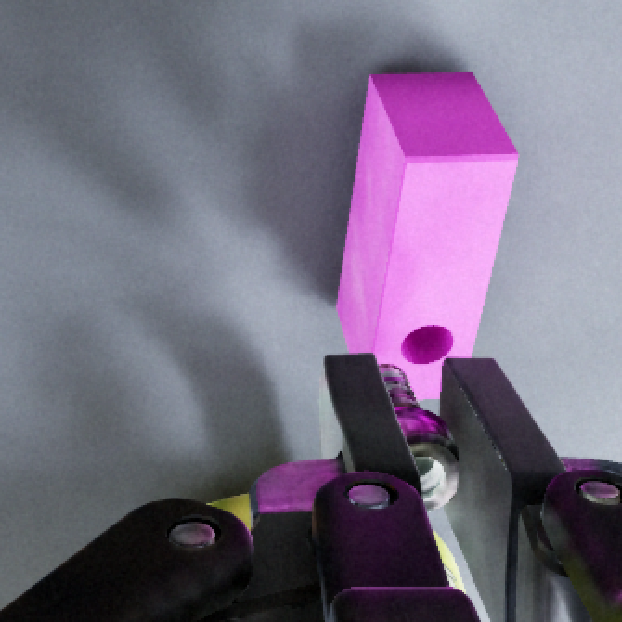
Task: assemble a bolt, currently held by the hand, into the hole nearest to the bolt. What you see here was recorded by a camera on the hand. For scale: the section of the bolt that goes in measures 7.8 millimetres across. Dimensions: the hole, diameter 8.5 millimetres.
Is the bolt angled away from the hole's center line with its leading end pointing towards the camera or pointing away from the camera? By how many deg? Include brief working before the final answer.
Leading end at x=383, y=386
10 mm back along its center line: x=397, y=421
If it were straight, that would be at x=399, y=437
The difference has a component of 13.0 px towards the camera
At about 4.44 px/mm, that's 13.0 / 4.44 = 2.9 mm
Its tail end leans asin(2.9 / 10) = 17° that way, so its leading end points away from the camera
=> away, 17°
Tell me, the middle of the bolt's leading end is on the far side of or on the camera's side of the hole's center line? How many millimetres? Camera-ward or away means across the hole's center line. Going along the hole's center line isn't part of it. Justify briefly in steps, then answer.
Leading end at x=383, y=386, hole at x=427, y=345
Gap along the axis ≈ 5.1 mm
Pushed straight in, it lands at x=376, y=362
Its miss has a component of 0.8 px away from the camera
Scale that way ≈ 4.35 px/mm
Offset = 0.8 / 4.35 = 0.2 mm
=> far side, 0.2 mm
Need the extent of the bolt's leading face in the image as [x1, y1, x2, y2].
[358, 363, 408, 409]
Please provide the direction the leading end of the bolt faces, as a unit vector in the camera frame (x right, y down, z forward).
[-0.09, -0.30, 0.95]
